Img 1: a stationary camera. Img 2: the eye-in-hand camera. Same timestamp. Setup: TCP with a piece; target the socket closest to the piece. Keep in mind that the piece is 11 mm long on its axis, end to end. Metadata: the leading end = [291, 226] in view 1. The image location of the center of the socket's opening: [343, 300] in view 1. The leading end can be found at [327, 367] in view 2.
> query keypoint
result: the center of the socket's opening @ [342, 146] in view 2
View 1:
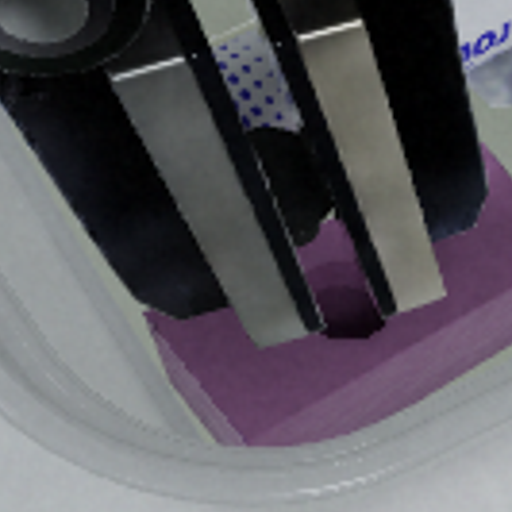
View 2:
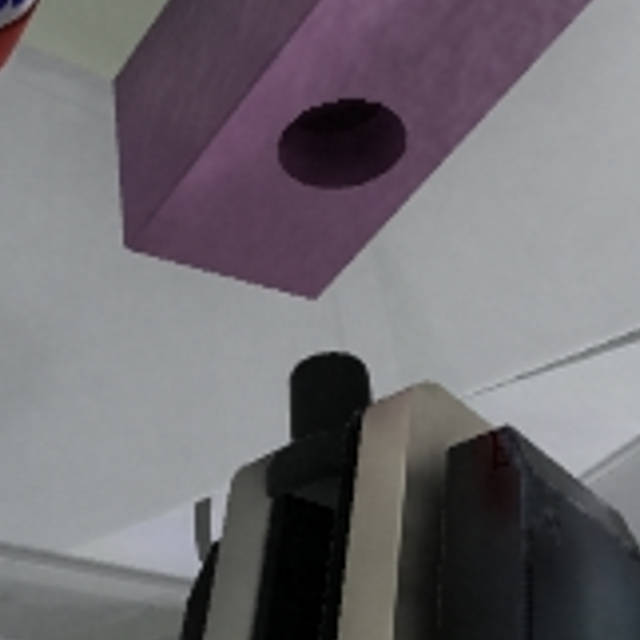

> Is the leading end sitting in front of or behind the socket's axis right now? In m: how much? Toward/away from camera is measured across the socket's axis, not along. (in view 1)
0.001 m in front

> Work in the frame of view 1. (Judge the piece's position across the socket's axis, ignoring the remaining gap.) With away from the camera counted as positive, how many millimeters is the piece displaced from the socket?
-1 mm

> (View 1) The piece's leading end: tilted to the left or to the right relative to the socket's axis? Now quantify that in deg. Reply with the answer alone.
5 degrees right

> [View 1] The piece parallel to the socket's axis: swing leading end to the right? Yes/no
no
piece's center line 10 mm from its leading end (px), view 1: [276, 178]
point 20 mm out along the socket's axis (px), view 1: [342, 217]
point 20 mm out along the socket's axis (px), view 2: [382, 336]
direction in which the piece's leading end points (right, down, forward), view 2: [-0.10, -0.78, 0.61]
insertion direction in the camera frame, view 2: [-0.16, -0.72, 0.67]
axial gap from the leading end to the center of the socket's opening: 0.020 m
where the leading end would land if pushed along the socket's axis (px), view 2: [293, 177]
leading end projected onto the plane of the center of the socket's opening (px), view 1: [299, 309]
